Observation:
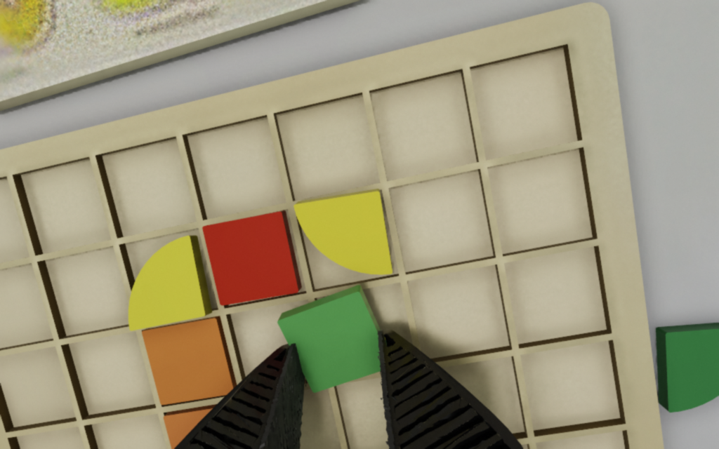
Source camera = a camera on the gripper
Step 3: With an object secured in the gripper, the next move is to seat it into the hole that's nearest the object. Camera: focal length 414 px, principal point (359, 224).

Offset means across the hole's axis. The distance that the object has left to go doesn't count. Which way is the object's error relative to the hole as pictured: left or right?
Left

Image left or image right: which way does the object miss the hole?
Image left

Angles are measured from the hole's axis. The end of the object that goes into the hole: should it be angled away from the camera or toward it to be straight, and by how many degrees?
Away from the camera, 8°

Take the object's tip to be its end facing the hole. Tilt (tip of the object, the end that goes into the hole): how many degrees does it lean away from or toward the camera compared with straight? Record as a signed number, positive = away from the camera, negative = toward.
-8°

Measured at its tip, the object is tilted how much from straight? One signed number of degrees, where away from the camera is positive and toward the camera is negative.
-8°

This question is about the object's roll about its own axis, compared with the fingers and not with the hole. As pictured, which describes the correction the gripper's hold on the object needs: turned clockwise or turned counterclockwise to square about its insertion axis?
It needs to be turned clockwise.

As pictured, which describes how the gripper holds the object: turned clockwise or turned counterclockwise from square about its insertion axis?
It's held turned counterclockwise from square.

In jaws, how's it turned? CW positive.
-12°

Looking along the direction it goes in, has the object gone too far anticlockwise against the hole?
Yes

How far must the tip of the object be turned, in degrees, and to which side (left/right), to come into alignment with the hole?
4 degrees, right
